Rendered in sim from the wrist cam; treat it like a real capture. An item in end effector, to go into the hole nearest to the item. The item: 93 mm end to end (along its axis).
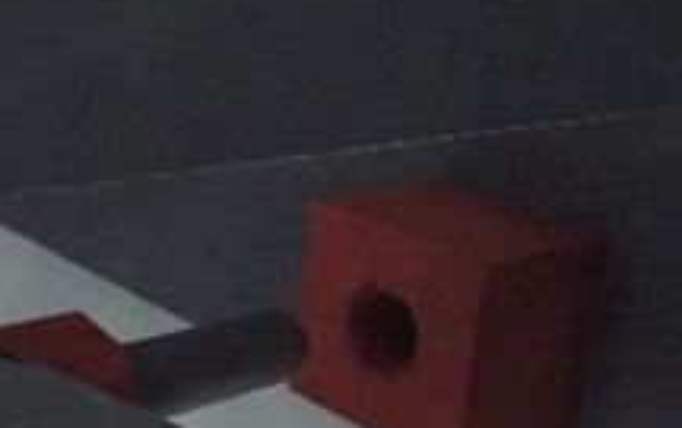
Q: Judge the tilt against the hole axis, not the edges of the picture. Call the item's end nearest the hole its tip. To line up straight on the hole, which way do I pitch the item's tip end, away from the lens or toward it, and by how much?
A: Toward the lens, 13°
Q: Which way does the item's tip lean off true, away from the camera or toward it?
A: Away
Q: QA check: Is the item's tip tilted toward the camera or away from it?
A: The tip is tilted 13° away from the camera.
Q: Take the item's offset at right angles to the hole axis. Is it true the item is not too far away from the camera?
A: No
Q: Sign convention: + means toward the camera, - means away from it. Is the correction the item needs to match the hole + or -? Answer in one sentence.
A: The correction is +.
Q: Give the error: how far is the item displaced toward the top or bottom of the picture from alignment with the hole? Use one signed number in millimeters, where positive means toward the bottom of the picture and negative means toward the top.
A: -1.6 mm
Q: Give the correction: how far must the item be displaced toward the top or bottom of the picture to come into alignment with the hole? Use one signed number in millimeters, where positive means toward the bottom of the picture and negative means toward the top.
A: +1.6 mm
